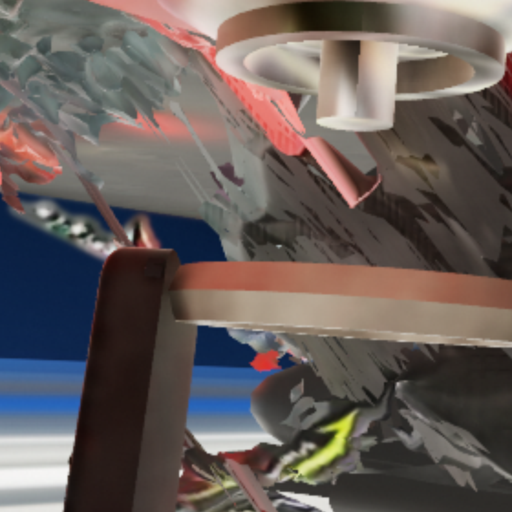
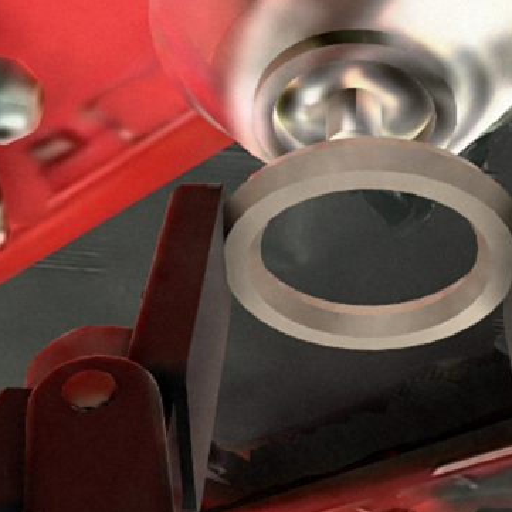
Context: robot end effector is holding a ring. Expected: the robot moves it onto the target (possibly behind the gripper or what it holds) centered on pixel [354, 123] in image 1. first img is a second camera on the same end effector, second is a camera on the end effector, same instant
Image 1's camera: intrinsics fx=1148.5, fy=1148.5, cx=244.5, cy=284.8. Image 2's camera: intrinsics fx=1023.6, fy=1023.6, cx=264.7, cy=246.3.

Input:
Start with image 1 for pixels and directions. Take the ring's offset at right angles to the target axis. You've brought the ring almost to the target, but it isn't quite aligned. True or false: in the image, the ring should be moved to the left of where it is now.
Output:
True

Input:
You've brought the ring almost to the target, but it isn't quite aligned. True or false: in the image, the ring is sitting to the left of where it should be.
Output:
False

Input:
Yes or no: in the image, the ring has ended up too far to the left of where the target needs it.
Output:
No
